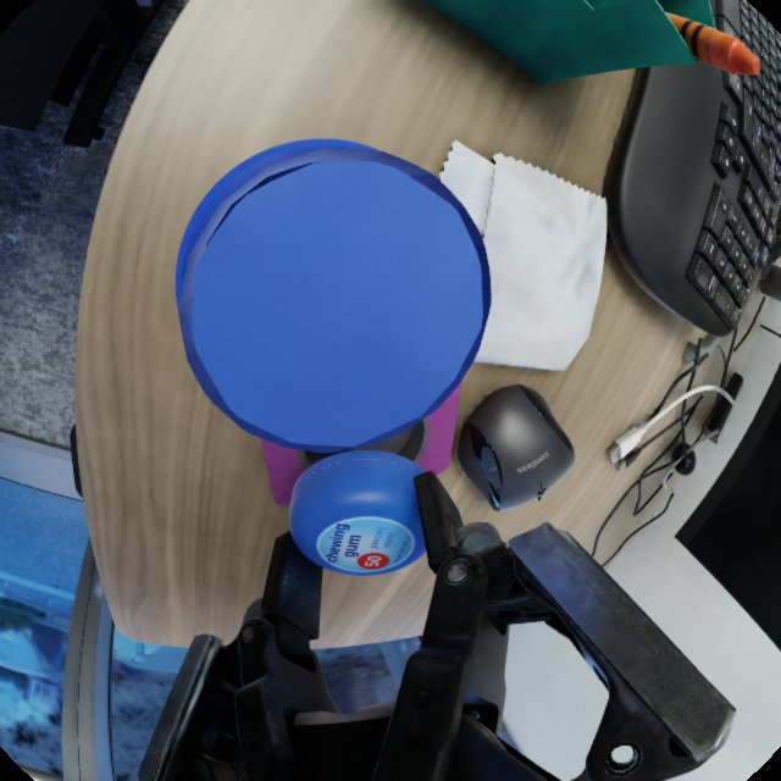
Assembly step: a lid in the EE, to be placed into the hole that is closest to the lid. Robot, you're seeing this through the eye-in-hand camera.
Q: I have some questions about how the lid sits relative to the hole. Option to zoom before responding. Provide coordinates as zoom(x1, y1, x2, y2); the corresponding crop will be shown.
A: zoom(190, 290, 480, 580)
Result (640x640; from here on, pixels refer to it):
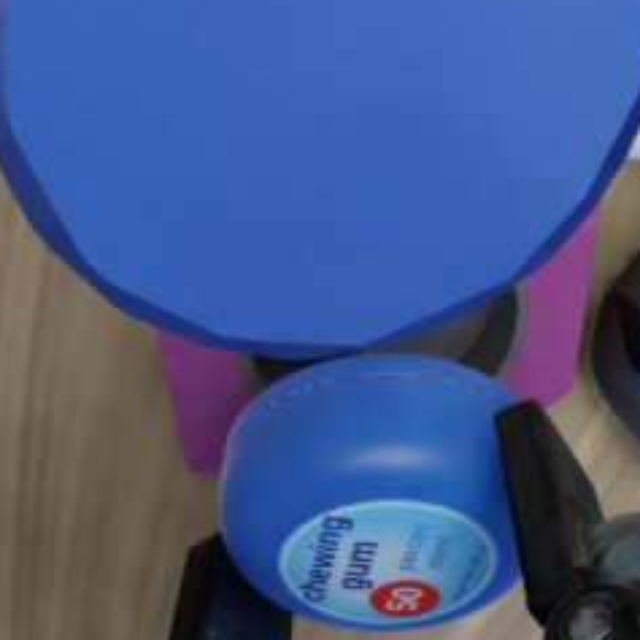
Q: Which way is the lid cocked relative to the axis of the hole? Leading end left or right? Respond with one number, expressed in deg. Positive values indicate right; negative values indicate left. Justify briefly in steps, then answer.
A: Leading end at (385, 470)
20 mm back along its center line: (389, 564)
If it were straight, that would be at (423, 559)
The difference has a component of 32.5 px left
At about 6.47 px/mm, that's 32.5 / 6.47 = 5.0 mm
Its back end leans asin(5.0 / 20) = 14° that way, so its leading end points right
=> +14
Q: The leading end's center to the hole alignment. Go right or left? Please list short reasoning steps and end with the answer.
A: Leading end at (385, 470), hole at (389, 343)
Gap along the axis ≈ 34.5 mm
Pushed straight in, it lands at (336, 350)
Its miss has a component of 51.7 px left
Scale that way ≈ 4.88 px/mm
Offset = 51.7 / 4.88 = 10.6 mm
=> right
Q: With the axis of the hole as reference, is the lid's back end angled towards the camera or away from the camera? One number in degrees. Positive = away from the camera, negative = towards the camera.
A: -5
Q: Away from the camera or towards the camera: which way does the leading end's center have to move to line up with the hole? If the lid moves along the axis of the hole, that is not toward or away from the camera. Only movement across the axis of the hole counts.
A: away
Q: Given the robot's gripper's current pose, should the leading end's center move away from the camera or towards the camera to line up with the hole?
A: away
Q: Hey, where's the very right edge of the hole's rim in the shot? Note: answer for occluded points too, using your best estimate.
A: (515, 287)
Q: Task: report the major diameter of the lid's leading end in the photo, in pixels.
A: 316 px
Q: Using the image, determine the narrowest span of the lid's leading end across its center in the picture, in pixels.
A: 215 px
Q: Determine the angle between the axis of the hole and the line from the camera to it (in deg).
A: 41°
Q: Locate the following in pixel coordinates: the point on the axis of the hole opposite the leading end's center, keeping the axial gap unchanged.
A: (447, 459)
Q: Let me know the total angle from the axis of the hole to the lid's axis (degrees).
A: 15°
